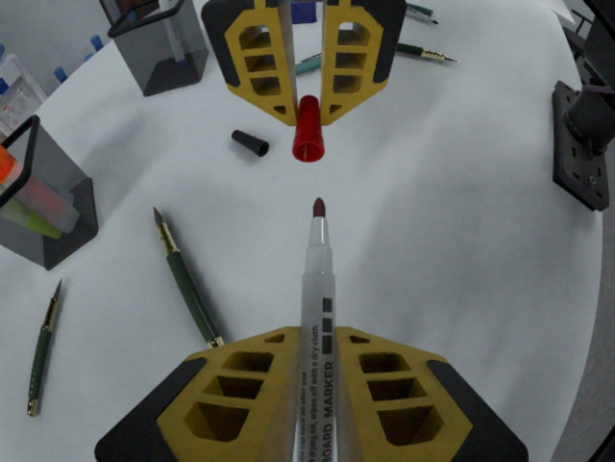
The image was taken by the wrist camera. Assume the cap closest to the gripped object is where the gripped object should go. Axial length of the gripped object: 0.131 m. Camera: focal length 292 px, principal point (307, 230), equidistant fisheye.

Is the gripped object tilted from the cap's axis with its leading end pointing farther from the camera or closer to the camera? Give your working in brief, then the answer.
If it were straight, the gripped object would be seen about 57° from end-on
It's seen about 63° from end-on
Its rear end leans 63 - 57 = 6° farther from the camera, so its leading end points closer to the camera
So: closer
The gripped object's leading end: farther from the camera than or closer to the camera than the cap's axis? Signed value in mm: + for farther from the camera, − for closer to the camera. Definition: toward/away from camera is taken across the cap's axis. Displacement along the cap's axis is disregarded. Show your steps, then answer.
Leading end at (319, 197), cap at (308, 152)
Gap along the axis ≈ 24.6 mm
Pushed straight in, it lands at (319, 149)
Its miss has a component of 3.3 px closer to the camera
Scale that way ≈ 1.59 px/mm
Offset = 3.3 / 1.59 = 2.1 mm
So: -2.1
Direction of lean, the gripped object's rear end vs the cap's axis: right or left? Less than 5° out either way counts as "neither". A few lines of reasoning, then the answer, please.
Leading end at (319, 197)
50 mm back along its center line: (317, 338)
If it were straight, that would be at (318, 337)
The difference has a component of 0.6 px left
At about 3.18 px/mm, that's 0.6 / 3.18 = 0.2 mm
Its rear end leans asin(0.2 / 50) = 0° that way
So: neither
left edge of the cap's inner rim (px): (296, 152)
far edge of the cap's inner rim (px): (308, 160)
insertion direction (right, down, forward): [0.02, -0.89, 0.45]
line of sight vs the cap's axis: 48°
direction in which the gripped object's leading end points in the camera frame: [0.02, -0.94, 0.35]
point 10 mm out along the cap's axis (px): (308, 170)
